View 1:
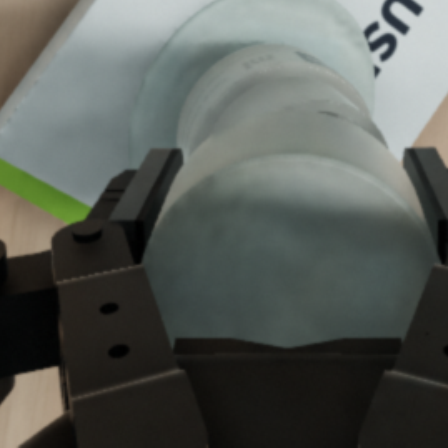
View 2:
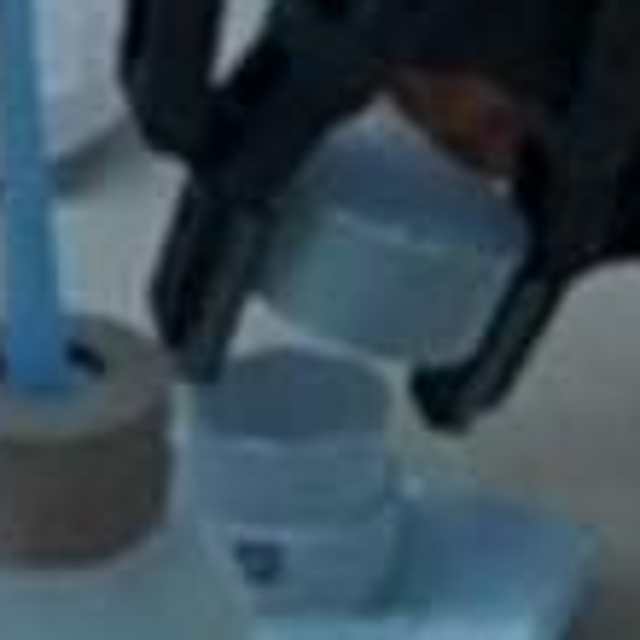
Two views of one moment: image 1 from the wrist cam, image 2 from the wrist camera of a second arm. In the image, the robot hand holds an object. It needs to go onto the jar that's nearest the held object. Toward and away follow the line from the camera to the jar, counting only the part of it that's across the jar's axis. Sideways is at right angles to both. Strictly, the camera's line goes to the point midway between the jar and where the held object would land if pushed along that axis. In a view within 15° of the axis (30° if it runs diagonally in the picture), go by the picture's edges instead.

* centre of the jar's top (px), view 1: (309, 188)
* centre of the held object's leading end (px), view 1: (292, 235)
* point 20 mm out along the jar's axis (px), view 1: (341, 230)
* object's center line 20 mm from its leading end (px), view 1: (291, 292)
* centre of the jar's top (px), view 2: (286, 394)
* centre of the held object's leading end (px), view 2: (353, 293)
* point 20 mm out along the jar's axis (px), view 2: (292, 306)
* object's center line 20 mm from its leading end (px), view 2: (395, 199)
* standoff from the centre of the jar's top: 23 mm
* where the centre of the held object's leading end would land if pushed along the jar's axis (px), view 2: (343, 393)
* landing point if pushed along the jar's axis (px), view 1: (262, 186)
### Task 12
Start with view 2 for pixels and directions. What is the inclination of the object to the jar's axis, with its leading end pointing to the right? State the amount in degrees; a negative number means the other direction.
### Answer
-18
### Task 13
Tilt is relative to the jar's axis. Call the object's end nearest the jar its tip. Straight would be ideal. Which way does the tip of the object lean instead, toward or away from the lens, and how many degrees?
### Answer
Toward the lens, 4°
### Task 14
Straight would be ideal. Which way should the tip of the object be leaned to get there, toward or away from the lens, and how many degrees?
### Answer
Away from the lens, 4°
